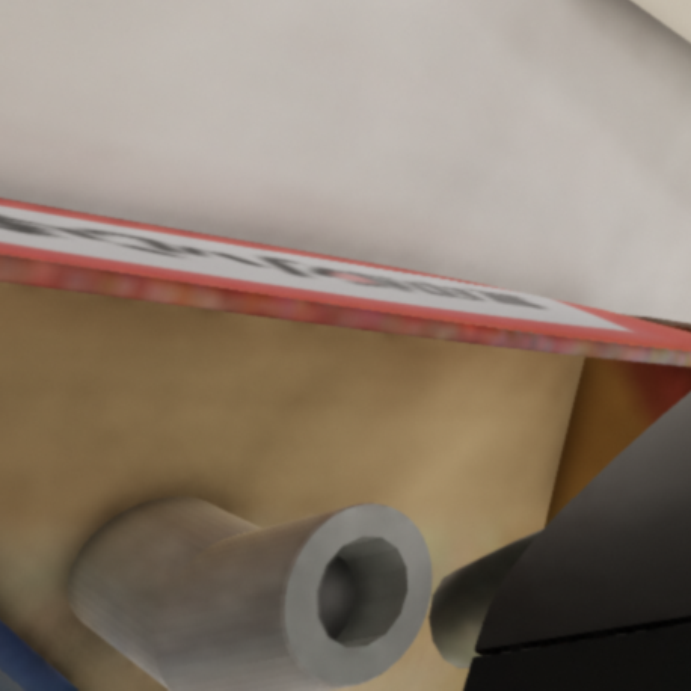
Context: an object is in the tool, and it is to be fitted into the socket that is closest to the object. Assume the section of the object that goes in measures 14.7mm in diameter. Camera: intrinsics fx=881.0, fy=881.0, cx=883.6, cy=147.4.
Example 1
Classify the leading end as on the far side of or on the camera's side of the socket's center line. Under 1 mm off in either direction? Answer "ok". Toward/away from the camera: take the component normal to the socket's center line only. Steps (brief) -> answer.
Leading end at [457, 620], socket at [364, 590]
Gap along the axis ≈ 19.6 mm
Pushed straight in, it lands at [360, 639]
Its miss has a component of 2.7 px towards the camera
Scale that way ≈ 5.94 px/mm
Offset = 2.7 / 5.94 = 0.5 mm
Answer: ok
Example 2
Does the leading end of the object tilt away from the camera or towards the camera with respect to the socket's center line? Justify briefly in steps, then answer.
Leading end at [457, 620]
10 mm back along its center line: [512, 598]
If it were straight, that would be at [510, 610]
The difference has a component of 3.2 px away from the camera
At about 5.37 px/mm, that's 3.2 / 5.37 = 0.6 mm
Its rear end leans asin(0.6 / 10) = 3° that way, so its leading end points towards the camera
Answer: towards
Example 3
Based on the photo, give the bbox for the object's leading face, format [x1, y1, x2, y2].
[420, 573, 491, 670]
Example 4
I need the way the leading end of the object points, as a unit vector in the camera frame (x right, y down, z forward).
[-0.89, 0.42, 0.18]
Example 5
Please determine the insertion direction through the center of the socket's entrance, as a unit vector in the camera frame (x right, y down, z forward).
[-0.91, 0.31, 0.30]
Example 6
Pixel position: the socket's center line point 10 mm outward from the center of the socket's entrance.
[412, 580]
